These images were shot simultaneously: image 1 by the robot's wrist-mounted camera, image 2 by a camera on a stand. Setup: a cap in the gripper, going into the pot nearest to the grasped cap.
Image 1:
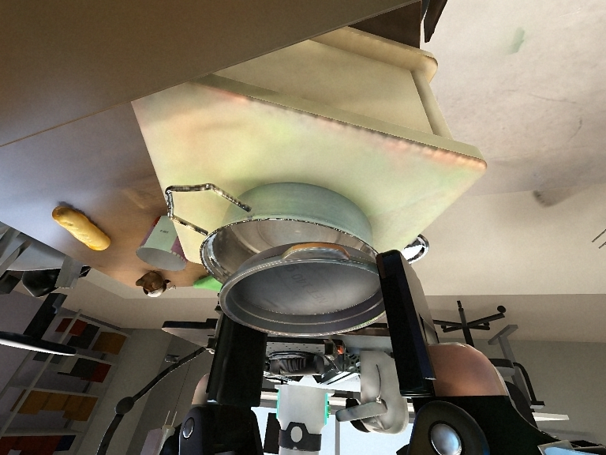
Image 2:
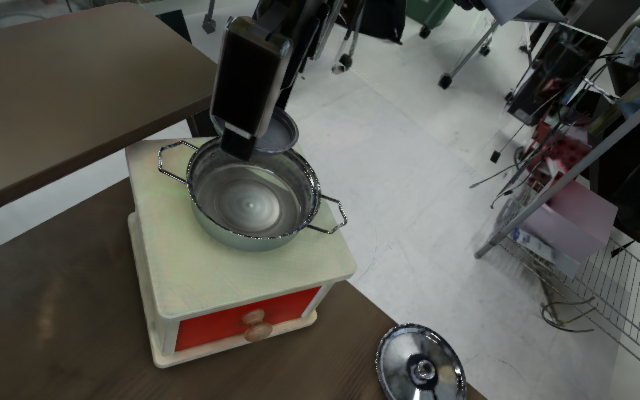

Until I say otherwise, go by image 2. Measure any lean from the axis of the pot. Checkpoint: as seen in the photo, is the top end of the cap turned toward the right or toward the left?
right
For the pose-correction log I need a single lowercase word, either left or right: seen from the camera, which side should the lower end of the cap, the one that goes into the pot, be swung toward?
right
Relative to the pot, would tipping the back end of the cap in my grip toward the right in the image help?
No
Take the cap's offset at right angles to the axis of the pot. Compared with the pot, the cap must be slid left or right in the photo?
Right
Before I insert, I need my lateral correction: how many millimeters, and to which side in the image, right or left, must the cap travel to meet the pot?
13.7 mm, right
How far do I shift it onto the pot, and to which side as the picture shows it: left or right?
13.7 mm to the right
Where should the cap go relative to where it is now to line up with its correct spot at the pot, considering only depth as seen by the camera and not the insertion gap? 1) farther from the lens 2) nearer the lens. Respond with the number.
2
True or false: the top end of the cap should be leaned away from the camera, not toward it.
False
